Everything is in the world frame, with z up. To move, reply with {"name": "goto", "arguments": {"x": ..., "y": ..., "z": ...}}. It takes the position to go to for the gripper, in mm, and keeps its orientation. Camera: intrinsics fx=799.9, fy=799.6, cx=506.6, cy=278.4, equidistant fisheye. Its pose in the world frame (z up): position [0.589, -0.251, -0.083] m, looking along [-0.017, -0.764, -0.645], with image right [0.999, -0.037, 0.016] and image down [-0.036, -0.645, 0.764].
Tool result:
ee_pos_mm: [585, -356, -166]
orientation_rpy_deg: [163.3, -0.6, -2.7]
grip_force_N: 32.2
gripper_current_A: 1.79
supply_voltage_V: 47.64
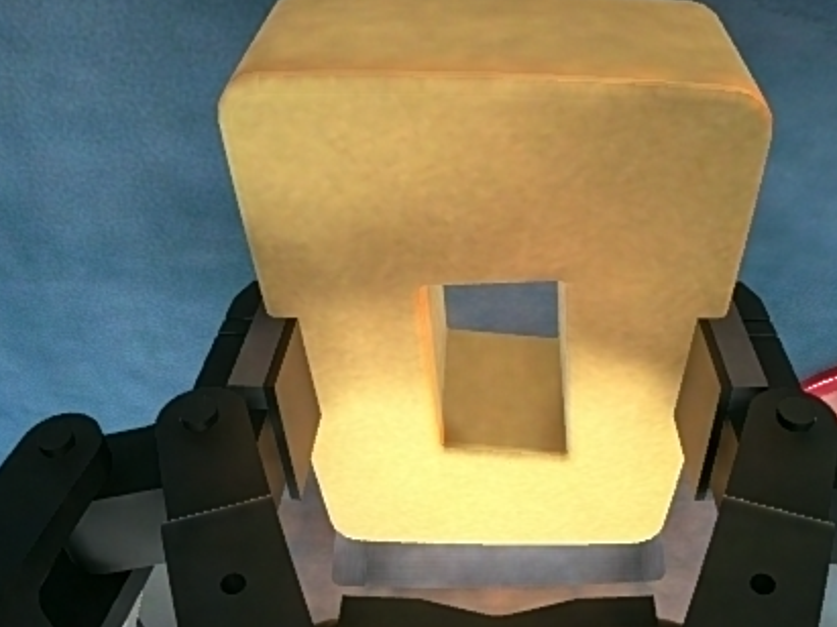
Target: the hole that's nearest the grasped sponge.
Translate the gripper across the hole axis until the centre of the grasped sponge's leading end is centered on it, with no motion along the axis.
{"name": "goto", "arguments": {"x": 585, "y": -356, "z": -161}}
